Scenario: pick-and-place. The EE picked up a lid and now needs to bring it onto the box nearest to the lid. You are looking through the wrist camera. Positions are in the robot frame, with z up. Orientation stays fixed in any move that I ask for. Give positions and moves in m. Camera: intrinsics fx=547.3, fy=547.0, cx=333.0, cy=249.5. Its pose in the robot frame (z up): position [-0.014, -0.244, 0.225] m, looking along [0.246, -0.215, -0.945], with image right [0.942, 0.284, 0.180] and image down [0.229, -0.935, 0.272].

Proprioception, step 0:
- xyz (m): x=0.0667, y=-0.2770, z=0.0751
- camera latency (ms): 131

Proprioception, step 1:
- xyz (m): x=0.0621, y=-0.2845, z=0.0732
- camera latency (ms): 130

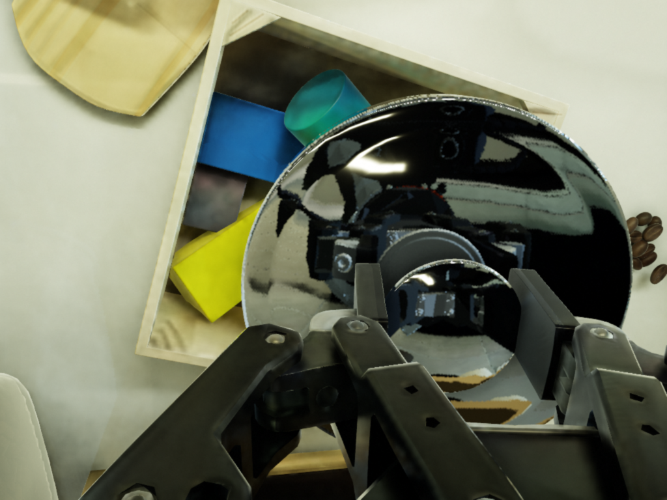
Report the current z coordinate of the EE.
0.0732
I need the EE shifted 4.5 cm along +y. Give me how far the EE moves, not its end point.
x=0.0000, y=0.0450, z=0.0000
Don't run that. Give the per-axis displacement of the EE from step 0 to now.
x=-0.0046, y=-0.0075, z=-0.0019
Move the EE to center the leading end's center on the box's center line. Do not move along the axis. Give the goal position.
x=0.0354, y=-0.2758, z=0.0732
